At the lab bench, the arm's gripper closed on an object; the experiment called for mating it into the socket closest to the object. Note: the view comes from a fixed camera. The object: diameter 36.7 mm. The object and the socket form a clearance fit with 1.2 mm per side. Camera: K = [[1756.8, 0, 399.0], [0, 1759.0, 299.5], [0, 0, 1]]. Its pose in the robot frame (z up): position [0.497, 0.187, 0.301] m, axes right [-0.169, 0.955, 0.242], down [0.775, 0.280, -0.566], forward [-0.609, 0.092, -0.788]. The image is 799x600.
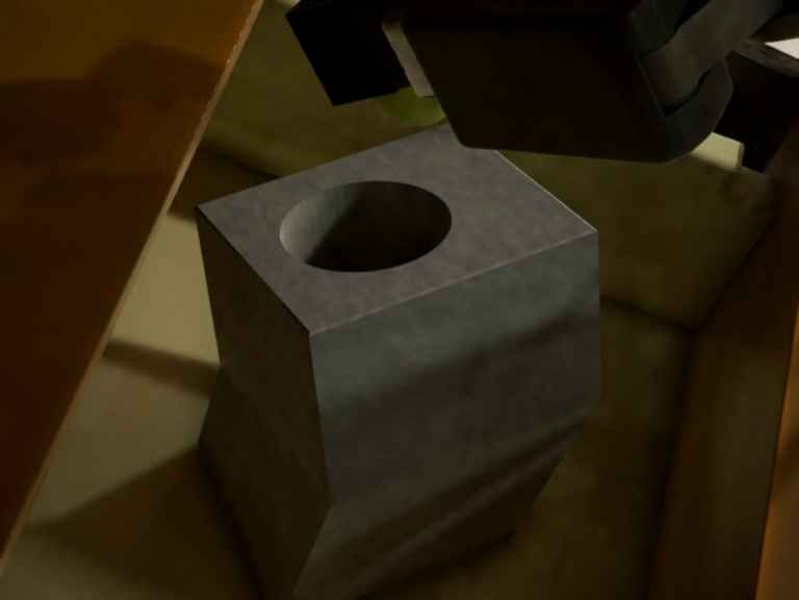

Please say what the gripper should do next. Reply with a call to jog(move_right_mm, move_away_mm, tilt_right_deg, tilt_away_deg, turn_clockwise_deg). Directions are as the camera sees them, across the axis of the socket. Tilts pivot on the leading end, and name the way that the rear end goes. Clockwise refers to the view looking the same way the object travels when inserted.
jog(-14.4, 2.6, 0, 1, 0)

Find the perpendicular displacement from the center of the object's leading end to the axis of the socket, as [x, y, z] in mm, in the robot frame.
[1.0, -13.6, -5.2]

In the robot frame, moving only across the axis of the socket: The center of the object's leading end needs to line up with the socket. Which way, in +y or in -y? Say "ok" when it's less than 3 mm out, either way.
-y
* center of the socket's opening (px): (365, 224)
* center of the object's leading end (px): (421, 121)
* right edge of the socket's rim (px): (451, 216)
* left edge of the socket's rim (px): (279, 232)
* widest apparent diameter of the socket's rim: 173 px
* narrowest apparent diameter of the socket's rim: 90 px
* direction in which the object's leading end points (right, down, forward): [0.08, 0.82, 0.57]
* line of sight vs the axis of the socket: 59°
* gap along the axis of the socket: 26.4 mm
